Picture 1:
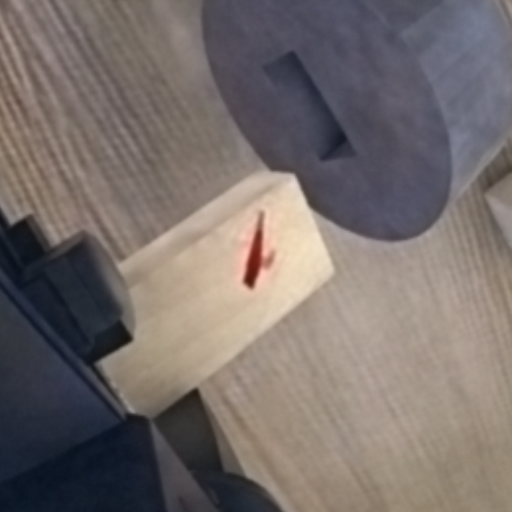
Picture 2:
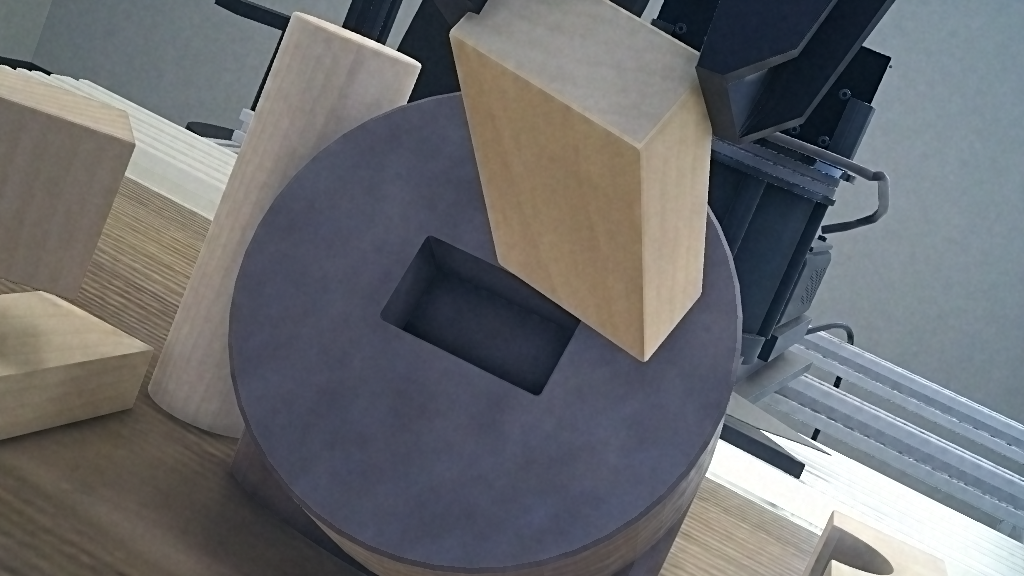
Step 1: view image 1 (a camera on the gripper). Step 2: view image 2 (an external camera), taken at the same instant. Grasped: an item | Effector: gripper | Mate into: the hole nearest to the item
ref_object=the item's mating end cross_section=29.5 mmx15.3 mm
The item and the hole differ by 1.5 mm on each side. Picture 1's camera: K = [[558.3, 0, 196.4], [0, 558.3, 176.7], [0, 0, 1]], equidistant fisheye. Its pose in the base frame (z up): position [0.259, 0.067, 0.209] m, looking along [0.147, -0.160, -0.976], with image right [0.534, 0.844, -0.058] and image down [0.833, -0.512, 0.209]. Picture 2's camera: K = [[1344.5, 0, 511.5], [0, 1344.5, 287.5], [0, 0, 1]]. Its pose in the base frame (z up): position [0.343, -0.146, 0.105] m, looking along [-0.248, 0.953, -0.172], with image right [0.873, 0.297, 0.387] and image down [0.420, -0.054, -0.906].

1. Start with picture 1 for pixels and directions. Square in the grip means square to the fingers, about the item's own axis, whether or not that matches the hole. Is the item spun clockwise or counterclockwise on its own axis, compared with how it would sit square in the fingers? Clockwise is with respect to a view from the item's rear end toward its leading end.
clockwise
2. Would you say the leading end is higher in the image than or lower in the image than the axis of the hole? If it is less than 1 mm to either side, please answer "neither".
lower
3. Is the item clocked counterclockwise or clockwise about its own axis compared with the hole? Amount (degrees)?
clockwise, 10°
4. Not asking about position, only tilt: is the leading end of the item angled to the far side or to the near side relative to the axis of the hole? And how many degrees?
far side, 4°
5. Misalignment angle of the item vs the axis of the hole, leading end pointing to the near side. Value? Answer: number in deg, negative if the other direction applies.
-4
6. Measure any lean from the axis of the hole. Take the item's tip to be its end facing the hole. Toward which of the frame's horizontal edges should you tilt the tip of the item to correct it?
Toward the top edge
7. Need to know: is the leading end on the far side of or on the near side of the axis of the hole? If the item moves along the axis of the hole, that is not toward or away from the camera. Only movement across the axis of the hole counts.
near side
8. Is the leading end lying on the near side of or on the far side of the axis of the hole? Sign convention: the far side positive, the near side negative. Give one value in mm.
-1.3
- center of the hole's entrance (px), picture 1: (308,109)
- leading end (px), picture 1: (298,220)
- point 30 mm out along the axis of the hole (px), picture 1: (226,171)
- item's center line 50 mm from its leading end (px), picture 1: (136,341)
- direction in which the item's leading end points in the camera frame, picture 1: [0.77, -0.51, 0.38]
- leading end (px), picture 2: (598,279)
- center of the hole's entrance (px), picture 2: (482,313)
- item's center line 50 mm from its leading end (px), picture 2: (585,98)
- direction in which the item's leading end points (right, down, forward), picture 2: [0.09, 0.45, 0.89]
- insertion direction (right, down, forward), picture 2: [0.07, 0.37, 0.93]
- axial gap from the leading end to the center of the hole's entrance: 23.6 mm
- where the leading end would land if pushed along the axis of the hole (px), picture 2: (599,330)
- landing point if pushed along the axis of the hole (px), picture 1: (358,167)
